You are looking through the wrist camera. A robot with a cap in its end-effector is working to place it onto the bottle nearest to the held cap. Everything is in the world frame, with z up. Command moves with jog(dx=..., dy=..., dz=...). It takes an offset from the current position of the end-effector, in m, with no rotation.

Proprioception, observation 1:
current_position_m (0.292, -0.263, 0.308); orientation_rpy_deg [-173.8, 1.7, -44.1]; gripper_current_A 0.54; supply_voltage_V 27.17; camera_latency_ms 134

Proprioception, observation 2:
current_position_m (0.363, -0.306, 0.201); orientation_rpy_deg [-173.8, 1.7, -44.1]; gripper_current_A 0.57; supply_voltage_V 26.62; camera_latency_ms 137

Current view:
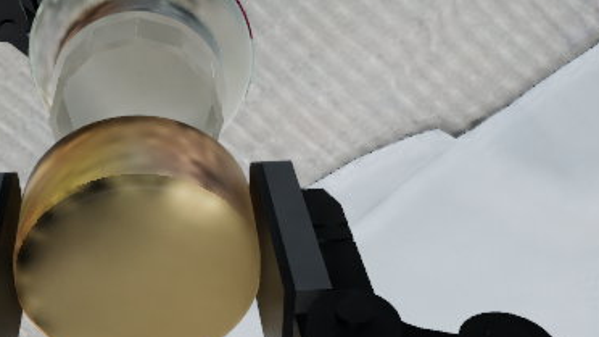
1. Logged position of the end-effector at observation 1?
(0.292, -0.263, 0.308)

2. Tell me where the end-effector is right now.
(0.363, -0.306, 0.201)
